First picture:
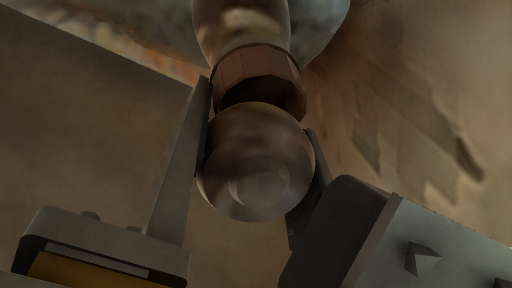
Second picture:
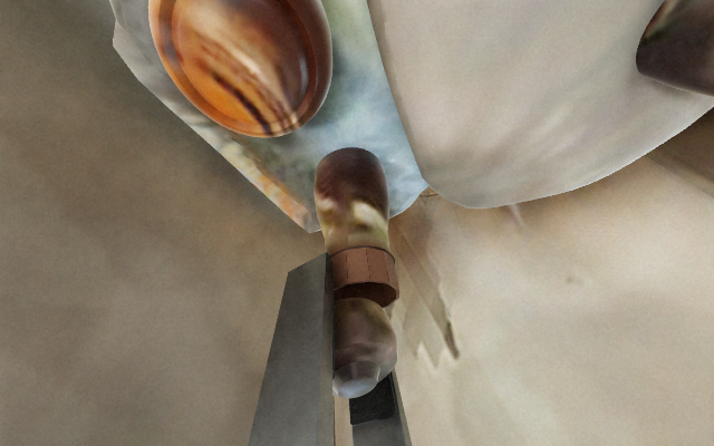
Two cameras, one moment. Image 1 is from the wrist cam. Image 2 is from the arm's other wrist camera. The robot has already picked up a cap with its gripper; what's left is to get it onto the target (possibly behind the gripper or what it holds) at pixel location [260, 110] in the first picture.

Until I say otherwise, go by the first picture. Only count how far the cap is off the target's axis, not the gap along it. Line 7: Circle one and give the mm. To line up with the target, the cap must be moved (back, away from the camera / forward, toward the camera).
Forward, toward the camera, 10 mm

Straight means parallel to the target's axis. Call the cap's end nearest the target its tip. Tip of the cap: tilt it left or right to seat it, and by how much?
Right by 3°

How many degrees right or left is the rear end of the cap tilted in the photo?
3° right.

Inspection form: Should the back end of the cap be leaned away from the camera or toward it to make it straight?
The back end should be leaned 19° away from the camera.

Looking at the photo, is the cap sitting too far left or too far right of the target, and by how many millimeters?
Too far left, 7 mm

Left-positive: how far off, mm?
7 mm

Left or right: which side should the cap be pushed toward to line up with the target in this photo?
right
